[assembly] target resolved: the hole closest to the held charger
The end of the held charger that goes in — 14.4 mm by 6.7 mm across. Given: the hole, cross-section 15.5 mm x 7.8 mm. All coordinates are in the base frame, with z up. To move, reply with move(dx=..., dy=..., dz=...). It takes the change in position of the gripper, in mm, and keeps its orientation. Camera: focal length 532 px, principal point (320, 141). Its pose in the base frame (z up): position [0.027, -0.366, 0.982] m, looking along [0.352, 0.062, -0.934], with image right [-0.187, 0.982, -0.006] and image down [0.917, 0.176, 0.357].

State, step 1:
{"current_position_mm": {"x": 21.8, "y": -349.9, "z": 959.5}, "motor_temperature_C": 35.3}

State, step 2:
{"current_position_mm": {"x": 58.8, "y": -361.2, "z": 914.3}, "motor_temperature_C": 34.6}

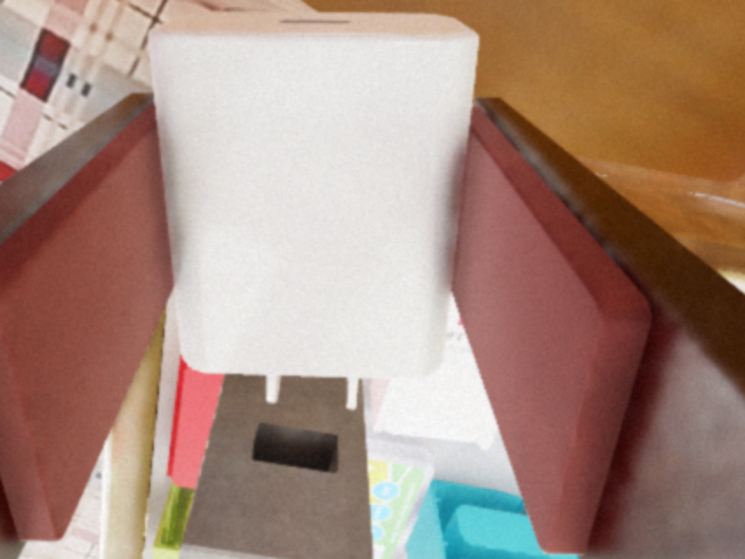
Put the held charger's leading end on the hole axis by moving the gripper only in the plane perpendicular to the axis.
move(dx=0.0, dy=0.0, dz=-4.6)

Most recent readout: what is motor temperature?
34.6 C

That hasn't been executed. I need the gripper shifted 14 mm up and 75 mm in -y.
move(dx=0.0, dy=-75.0, dz=14.0)
